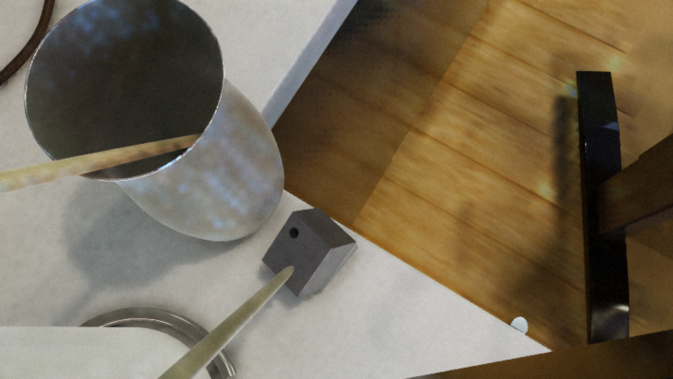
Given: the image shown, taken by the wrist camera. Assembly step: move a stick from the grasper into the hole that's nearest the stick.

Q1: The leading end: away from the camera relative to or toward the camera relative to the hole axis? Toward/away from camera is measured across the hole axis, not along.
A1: Toward
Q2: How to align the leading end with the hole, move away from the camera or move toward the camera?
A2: Away
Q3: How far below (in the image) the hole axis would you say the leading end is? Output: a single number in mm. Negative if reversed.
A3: +18.5
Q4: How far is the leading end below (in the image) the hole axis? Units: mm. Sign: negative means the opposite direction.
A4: +18.5
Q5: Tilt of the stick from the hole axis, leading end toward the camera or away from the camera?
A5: Away
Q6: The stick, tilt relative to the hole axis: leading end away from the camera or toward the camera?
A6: Away
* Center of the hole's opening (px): (294, 232)
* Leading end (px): (291, 267)
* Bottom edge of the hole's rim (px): (295, 238)
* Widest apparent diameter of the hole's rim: 11 px
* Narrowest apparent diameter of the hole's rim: 9 px
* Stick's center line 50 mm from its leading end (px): (273, 285)
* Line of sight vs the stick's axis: 14 degrees
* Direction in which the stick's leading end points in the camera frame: [0.09, -0.03, 1.00]
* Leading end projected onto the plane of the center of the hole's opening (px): (305, 263)
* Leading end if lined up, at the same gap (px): (280, 235)
